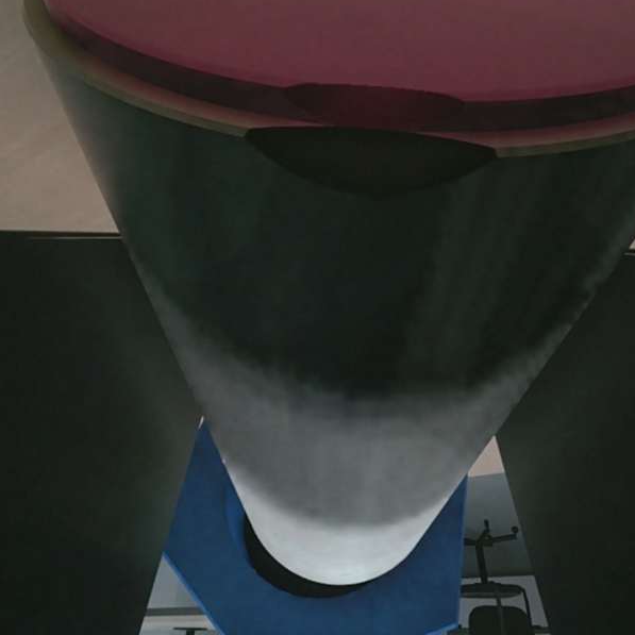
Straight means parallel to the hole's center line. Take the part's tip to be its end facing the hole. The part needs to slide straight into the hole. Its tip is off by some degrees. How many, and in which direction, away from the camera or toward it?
2 degrees, toward the camera.
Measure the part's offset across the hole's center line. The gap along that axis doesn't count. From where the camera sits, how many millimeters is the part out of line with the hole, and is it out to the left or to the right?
4.1 mm, to the right
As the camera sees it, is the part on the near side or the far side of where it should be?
the far side
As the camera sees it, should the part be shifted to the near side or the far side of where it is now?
the near side
